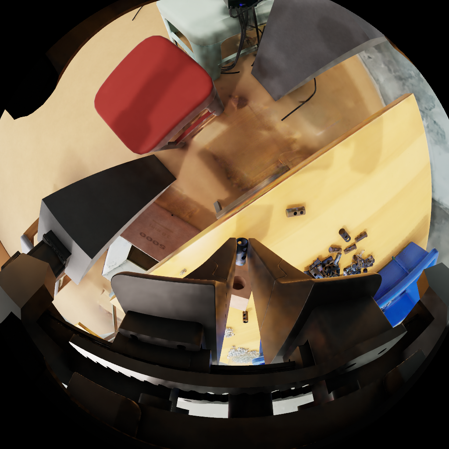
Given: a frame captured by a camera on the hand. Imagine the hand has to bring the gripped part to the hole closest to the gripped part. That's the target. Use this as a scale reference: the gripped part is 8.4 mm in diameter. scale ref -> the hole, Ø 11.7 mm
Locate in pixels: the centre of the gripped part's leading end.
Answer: (240,261)

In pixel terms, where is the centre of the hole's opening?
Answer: (237,282)

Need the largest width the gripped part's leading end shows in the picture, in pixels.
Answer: 12 px

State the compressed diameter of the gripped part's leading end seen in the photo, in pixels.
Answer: 8 px

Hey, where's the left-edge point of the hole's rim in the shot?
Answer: (229,281)

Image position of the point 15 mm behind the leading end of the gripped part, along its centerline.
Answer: (241,245)

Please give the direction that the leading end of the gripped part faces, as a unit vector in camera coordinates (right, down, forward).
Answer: [-0.01, 0.85, 0.53]

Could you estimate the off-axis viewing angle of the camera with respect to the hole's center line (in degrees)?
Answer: 30°

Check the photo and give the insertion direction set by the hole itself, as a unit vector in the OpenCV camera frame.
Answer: [0.00, 0.76, 0.65]

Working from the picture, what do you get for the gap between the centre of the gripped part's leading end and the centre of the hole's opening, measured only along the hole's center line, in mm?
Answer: 13.9 mm

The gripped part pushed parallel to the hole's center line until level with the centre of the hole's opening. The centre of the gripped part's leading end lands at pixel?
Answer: (238,272)

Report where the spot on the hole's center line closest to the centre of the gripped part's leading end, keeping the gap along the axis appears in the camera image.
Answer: (239,272)

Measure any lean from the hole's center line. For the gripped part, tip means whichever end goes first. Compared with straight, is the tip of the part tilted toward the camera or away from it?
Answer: The tip is tilted 8° toward the camera.

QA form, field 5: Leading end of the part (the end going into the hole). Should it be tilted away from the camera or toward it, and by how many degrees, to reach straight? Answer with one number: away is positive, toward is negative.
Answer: 8°

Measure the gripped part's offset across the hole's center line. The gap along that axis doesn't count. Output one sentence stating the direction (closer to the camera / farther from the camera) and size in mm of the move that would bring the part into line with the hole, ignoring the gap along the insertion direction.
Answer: Move it 8.9 mm closer to the camera.

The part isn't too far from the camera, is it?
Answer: Yes, it is.
